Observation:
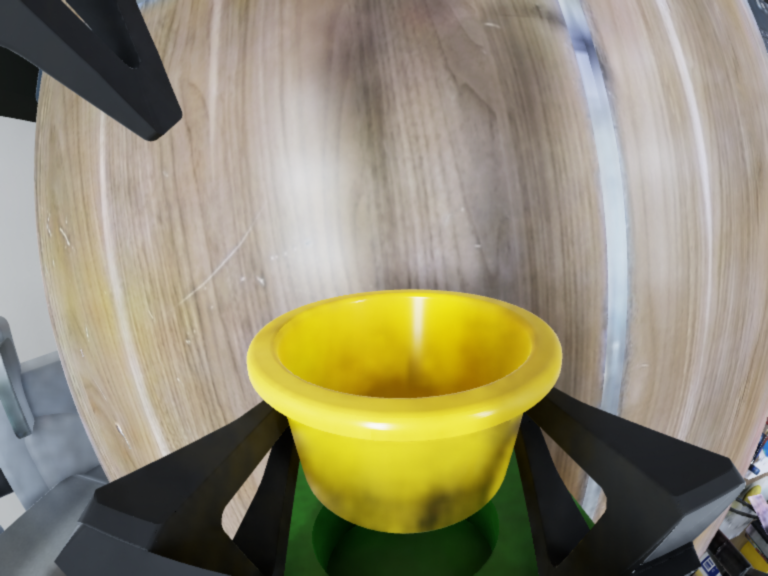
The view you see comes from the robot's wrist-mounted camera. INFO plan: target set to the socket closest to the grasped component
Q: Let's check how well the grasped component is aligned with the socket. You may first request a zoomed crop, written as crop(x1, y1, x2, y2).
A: crop(200, 136, 640, 576)
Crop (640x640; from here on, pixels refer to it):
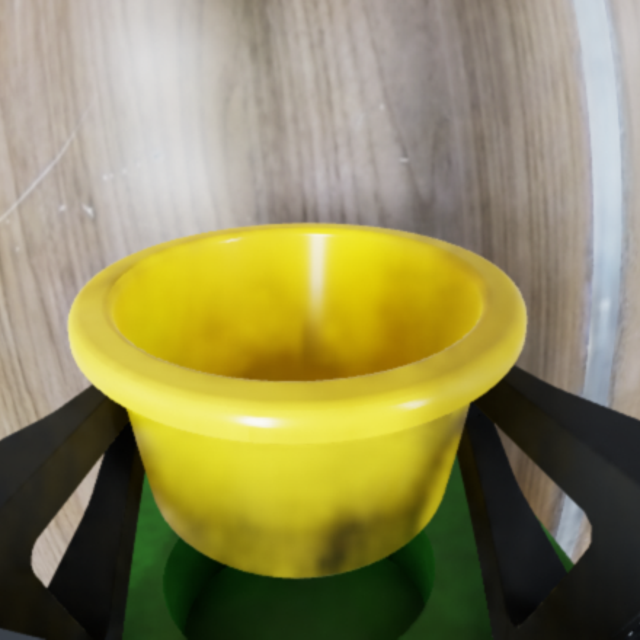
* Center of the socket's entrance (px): [297, 564]
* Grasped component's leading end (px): [298, 467]
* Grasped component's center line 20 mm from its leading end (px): [298, 398]
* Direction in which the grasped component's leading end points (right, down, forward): [0.04, 0.97, 0.25]
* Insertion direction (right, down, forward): [0.11, 0.98, 0.17]
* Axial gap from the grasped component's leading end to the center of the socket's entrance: 3.54 cm
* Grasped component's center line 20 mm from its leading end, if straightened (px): [290, 395]
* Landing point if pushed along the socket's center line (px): [309, 565]
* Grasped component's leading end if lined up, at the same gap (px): [285, 467]
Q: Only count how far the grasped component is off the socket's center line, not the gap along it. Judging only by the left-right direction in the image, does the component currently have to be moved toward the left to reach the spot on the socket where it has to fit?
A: Yes
